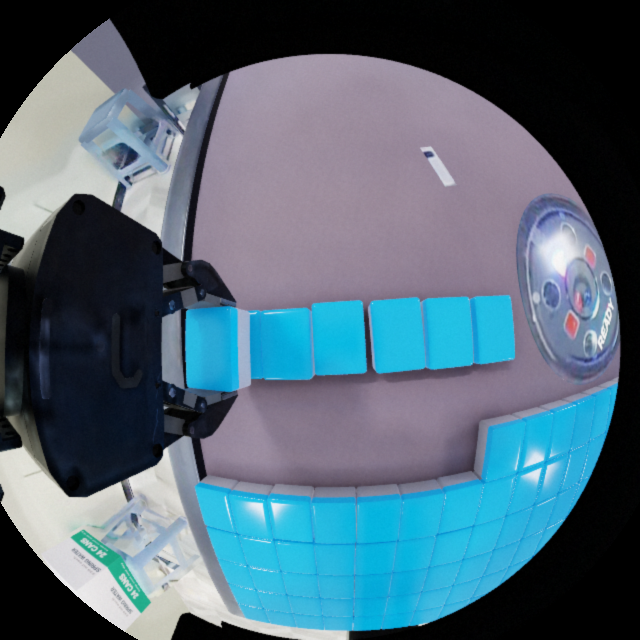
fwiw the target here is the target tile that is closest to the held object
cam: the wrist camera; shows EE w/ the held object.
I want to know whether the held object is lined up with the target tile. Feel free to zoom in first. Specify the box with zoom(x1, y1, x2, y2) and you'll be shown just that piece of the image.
zoom(170, 270, 310, 410)
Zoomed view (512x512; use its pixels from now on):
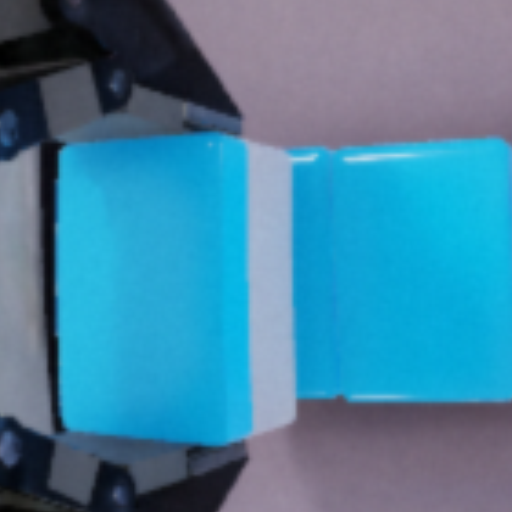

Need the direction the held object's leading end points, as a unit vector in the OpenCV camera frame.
[0.19, 0.09, 0.98]

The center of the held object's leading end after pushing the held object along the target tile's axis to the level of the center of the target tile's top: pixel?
(241, 285)

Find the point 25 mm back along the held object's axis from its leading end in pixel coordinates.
(137, 288)

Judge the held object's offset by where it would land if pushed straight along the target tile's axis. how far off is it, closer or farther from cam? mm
farther, 2.0 mm

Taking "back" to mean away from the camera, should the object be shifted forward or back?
forward

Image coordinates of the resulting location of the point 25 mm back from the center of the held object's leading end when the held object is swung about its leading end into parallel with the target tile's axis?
(146, 291)

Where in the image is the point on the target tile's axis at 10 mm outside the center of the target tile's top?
(227, 275)

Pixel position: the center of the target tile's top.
(249, 275)

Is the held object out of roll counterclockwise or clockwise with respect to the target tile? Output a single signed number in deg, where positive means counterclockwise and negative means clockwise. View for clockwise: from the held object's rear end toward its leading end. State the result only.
-1

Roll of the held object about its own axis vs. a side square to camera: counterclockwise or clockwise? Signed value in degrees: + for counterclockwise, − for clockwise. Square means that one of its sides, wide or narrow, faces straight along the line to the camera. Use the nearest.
-1

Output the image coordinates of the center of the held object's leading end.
(213, 287)

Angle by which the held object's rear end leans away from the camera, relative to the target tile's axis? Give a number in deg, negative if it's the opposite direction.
+4

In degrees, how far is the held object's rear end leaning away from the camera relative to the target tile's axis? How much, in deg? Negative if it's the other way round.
+4

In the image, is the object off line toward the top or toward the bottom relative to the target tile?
Toward the bottom

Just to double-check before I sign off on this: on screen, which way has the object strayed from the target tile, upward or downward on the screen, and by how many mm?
Downward, 2.0 mm

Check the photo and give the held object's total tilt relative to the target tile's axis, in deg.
5 degrees
